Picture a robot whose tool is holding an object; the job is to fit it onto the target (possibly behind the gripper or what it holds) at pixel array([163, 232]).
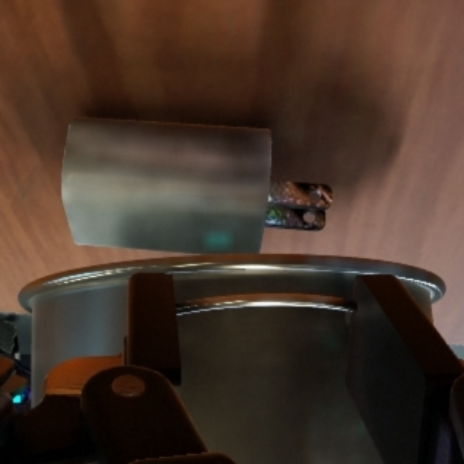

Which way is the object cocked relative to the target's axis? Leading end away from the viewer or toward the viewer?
Toward
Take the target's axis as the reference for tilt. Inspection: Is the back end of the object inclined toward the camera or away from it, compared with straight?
The back end is inclined 10.6° away from the camera.
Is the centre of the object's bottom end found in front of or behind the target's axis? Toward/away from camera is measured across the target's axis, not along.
In front
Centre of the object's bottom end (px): (225, 292)
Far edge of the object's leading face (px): (213, 319)
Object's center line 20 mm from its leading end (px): (228, 380)
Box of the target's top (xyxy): [58, 199, 267, 263]
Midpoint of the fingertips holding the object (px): (257, 321)
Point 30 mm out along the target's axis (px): (150, 353)
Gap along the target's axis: 14 mm
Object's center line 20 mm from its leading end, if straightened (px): (219, 377)
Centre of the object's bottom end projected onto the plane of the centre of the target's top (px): (228, 236)
